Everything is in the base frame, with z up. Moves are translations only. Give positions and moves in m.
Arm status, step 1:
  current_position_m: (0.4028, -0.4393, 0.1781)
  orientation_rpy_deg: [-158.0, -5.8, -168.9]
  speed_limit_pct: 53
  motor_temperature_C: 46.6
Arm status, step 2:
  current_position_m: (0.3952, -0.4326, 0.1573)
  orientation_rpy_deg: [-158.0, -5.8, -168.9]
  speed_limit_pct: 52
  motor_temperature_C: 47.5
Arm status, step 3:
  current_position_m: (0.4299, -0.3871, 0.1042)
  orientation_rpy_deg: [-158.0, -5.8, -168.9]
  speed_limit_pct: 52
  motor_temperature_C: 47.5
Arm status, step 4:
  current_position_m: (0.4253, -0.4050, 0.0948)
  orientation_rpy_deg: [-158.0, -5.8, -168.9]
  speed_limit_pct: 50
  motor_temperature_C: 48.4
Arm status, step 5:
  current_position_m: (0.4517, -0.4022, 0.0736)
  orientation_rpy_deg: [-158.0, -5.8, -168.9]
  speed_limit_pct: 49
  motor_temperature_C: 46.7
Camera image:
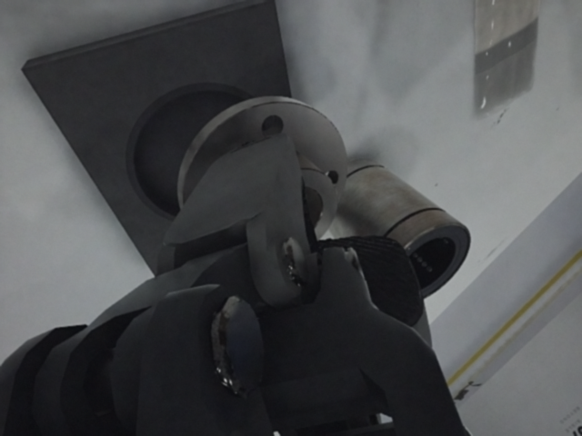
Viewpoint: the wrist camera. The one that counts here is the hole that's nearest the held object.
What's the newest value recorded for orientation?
[-158.0, -5.8, -168.9]
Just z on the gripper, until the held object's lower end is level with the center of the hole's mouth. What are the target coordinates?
(0.4517, -0.4022, 0.0275)
